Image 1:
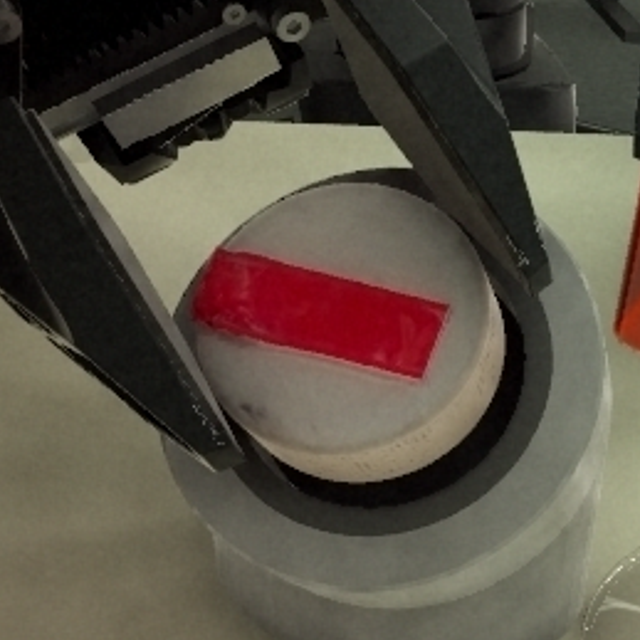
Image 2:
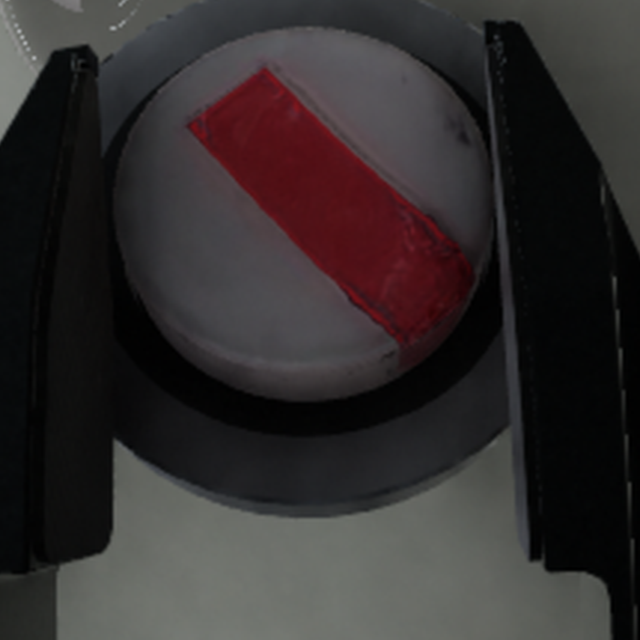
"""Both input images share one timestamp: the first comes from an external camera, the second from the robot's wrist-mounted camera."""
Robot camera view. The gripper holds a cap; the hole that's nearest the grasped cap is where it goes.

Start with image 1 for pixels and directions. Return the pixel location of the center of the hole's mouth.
(379, 365)

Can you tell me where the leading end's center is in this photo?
(367, 349)

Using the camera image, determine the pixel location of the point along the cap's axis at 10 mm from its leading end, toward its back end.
(350, 323)

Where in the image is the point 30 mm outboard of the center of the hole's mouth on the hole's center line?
(316, 281)

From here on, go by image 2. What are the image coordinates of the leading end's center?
(307, 232)

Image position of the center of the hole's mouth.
(306, 224)

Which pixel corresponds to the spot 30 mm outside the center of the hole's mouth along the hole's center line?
(301, 126)

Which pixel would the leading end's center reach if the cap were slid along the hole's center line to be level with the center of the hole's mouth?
(307, 239)

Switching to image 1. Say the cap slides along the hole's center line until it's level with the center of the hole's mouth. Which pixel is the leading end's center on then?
(372, 355)

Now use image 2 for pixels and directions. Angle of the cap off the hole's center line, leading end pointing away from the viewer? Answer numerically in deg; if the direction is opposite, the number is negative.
-1

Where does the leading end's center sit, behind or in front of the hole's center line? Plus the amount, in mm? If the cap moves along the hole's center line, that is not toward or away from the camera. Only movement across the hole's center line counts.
2 mm in front

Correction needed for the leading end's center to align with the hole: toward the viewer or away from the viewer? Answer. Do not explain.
away

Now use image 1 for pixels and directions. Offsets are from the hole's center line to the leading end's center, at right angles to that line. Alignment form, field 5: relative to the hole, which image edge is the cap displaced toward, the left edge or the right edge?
Left edge

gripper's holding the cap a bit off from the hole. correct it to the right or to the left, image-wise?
to the right
